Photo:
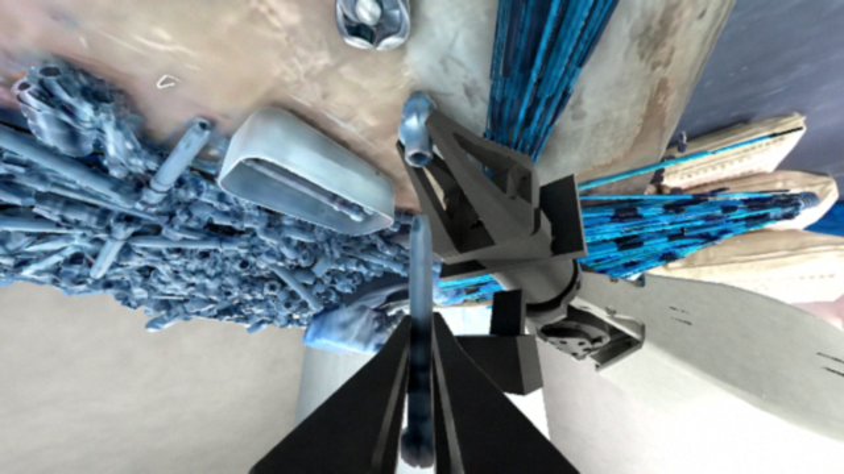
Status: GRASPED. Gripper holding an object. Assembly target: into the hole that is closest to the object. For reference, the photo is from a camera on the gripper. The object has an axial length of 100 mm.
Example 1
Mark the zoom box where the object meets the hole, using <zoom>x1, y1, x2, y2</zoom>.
<zoom>310, 120, 520, 330</zoom>
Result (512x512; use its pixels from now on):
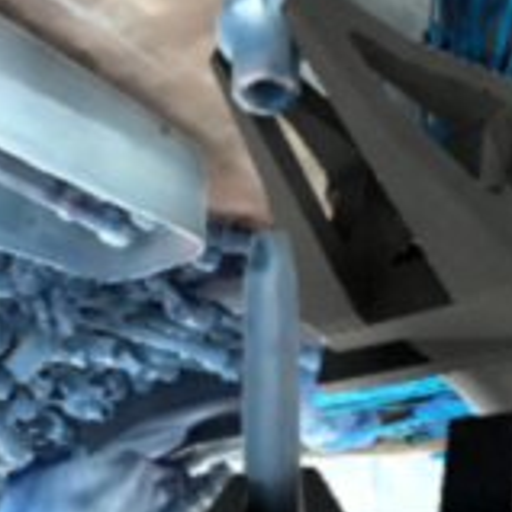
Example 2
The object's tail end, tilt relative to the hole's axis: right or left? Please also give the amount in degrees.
0 deg
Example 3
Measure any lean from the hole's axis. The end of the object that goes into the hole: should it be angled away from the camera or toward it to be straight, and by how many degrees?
Away from the camera, 8°
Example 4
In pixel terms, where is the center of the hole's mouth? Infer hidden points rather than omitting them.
[266, 95]
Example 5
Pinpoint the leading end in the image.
[270, 235]
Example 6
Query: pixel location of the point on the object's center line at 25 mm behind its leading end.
[271, 360]
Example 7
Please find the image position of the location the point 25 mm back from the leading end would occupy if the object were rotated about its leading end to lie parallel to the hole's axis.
[271, 357]
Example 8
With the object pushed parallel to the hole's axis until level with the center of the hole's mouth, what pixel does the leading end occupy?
[268, 94]
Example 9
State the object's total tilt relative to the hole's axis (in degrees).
8
